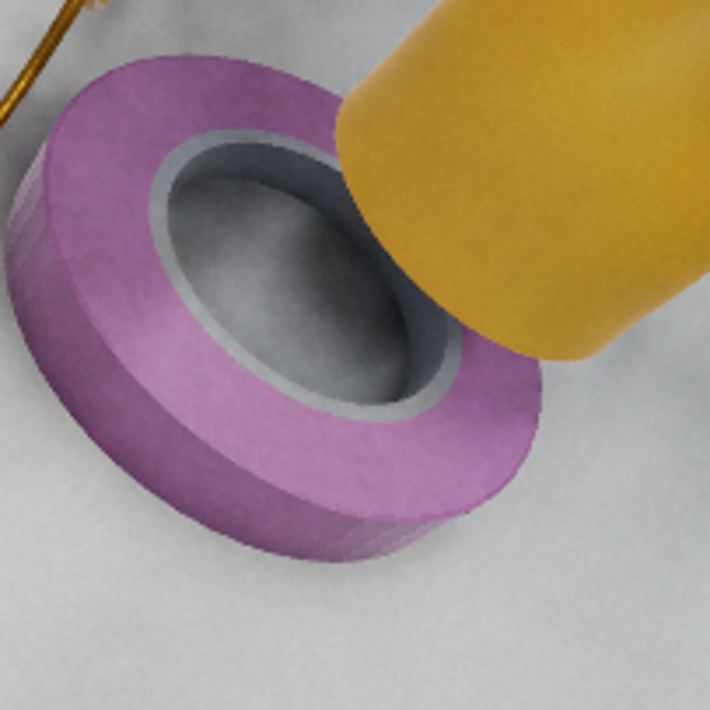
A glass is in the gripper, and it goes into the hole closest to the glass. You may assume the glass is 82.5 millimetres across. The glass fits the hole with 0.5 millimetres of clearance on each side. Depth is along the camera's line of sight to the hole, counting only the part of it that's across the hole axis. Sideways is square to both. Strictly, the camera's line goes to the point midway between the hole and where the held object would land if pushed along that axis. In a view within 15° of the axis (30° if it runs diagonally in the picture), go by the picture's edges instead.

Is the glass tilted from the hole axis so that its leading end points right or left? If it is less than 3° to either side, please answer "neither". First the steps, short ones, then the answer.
Leading end at (487, 210)
30 mm back along its center line: (555, 152)
If it were straight, that would be at (556, 151)
The difference has a component of 0.7 px left
At about 4.73 px/mm, that's 0.7 / 4.73 = 0.1 mm
Its back end leans asin(0.1 / 30) = 0° that way
So: neither
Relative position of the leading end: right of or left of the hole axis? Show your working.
Leading end at (487, 210), hole at (313, 267)
Gap along the axis ≈ 54.0 mm
Pushed straight in, it lands at (379, 304)
Its miss has a component of 71.5 px right
Scale that way ≈ 3.91 px/mm
Offset = 71.5 / 3.91 = 18.3 mm
So: Right
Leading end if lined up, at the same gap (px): (415, 166)
